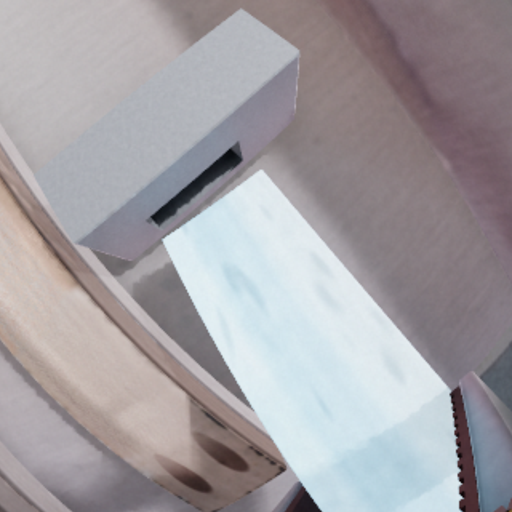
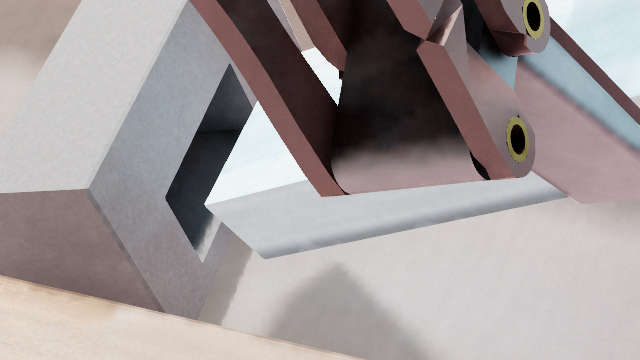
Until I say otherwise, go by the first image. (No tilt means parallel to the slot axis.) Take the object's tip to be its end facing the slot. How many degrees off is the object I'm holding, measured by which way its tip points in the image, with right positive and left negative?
8°
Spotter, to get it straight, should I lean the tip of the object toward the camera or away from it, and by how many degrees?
Toward the camera, 20°
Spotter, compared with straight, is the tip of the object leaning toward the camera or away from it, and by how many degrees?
Away from the camera, 20°
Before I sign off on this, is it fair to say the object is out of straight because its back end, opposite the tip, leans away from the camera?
No
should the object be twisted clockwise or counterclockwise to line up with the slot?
clockwise
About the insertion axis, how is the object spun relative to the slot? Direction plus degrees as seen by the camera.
CCW 4°
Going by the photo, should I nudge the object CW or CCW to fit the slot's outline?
Nudge it 4° CW.
